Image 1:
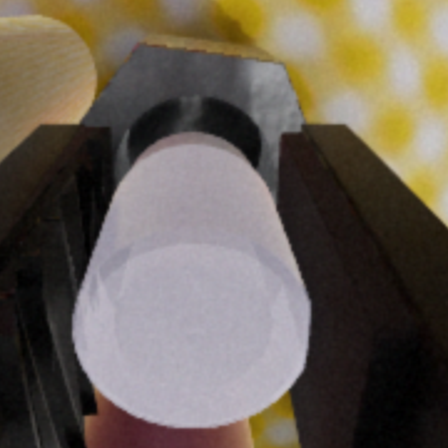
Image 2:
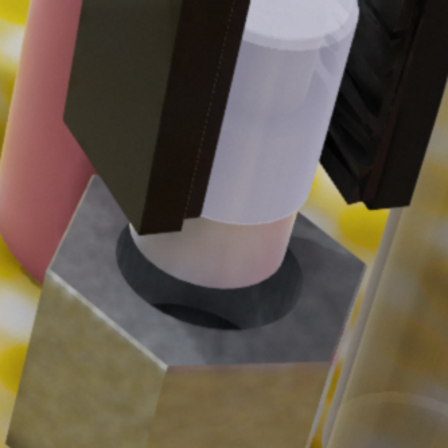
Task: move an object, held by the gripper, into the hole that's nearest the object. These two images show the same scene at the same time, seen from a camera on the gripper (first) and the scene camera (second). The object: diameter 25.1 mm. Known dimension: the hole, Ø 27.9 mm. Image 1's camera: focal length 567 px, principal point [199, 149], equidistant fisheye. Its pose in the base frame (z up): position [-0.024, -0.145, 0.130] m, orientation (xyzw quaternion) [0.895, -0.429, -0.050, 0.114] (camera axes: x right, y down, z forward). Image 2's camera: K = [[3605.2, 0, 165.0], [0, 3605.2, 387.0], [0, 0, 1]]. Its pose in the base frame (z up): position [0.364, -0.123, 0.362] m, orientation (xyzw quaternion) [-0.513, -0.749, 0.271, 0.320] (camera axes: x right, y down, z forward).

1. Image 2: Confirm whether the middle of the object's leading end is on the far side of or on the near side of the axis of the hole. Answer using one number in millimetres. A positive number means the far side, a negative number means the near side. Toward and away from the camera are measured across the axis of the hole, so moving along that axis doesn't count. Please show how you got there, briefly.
Image 2: leading end at [207, 235], hole at [209, 266]
Image 1: leading end at [192, 198], hole at [194, 174]
Let g be the gap along the axis, d the offset away from image 2's camera, and s the offset to the right in image 2
s ≈ -1.5 mm
In image 2 it looks 4.2 mm out along the axis: 0.78 g + 0.62 d = 4.2
In image 1 it looks 4.0 mm out along the axis: 0.29 g + 0.8 d - 0.52 s = 4.0
Solving: g = 3.1 mm, d = 2.9 mm
Answer: +2.9
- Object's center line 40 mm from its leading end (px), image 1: [193, 319]
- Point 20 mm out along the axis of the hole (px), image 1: [194, 216]
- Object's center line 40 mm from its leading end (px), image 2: [266, 17]
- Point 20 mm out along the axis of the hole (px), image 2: [239, 159]
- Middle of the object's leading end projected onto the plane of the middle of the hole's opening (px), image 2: [203, 251]
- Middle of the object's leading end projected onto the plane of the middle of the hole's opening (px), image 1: [192, 192]
